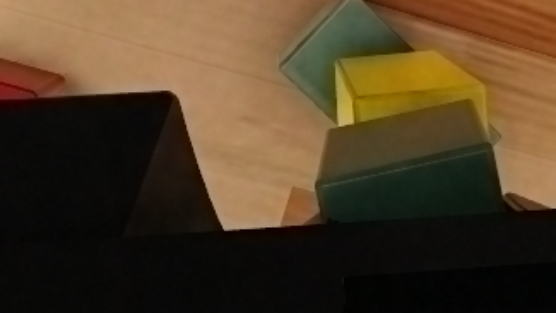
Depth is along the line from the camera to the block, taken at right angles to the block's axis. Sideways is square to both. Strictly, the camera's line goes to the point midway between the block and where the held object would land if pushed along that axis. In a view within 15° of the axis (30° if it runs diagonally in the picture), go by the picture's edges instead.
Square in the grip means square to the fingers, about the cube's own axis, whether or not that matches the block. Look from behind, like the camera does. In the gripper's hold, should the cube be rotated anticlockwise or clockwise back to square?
It should be rotated clockwise by 9 degrees.
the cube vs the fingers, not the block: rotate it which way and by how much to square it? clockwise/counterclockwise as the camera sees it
clockwise, 9°
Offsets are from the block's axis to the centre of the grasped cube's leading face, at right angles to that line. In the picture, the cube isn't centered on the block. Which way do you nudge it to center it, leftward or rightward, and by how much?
Rightward, 4.4 mm
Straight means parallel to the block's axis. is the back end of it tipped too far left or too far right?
left
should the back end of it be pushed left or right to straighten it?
right
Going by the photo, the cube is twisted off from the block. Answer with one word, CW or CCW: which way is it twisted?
CCW
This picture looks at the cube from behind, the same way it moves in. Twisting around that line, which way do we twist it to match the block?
Clockwise.
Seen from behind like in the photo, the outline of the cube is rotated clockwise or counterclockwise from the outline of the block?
counterclockwise
